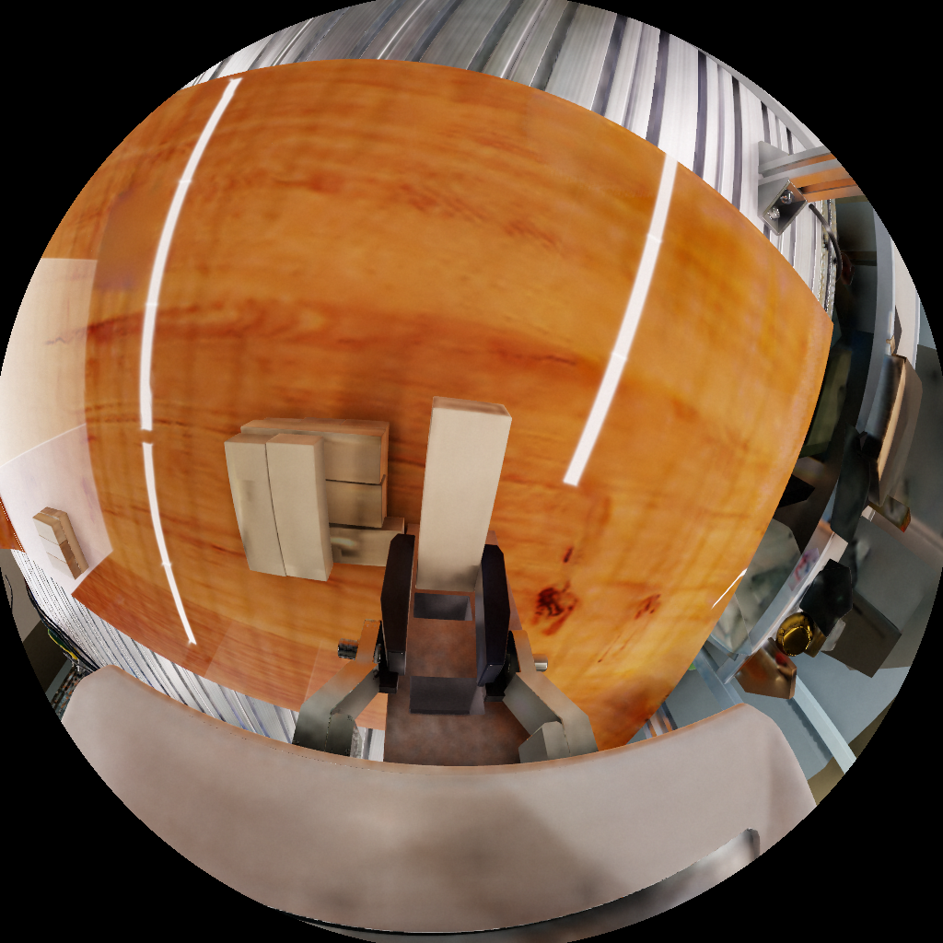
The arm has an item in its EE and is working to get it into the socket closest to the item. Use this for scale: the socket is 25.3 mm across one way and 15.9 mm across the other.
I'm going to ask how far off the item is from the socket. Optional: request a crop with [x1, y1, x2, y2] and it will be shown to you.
[340, 400, 630, 690]
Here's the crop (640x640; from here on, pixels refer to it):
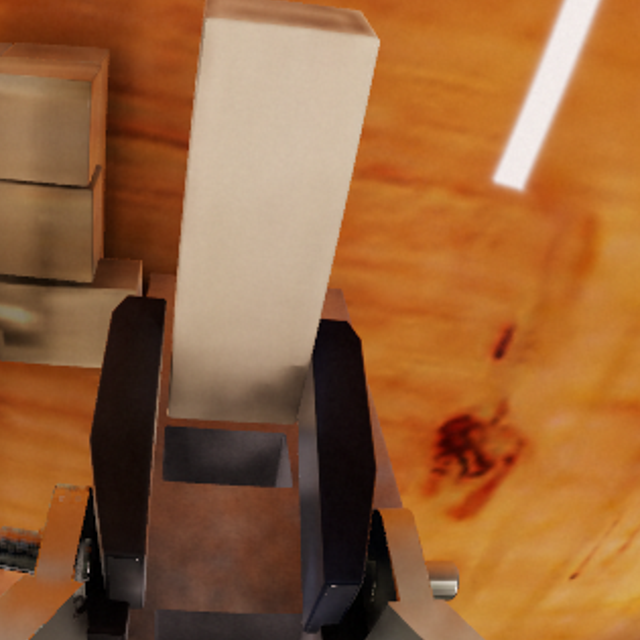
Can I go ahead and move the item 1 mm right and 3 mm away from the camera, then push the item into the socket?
Not yet. That move goes the wrong way. Tilt the item's rear end 5° away from the camera, pivoting on its leading end. Move the item 1 mm right and 3 mm towards the camera. Then slide it straight in.
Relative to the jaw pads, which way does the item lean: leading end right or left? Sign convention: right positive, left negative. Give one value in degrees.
1
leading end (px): (230,395)
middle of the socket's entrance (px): (226,456)
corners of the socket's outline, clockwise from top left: (165,425), (285,432), (292,488), (161,480)
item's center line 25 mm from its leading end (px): (245,294)
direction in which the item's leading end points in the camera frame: [-0.15, 0.88, 0.44]
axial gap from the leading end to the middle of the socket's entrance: 14 mm
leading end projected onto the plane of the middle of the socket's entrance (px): (224,444)
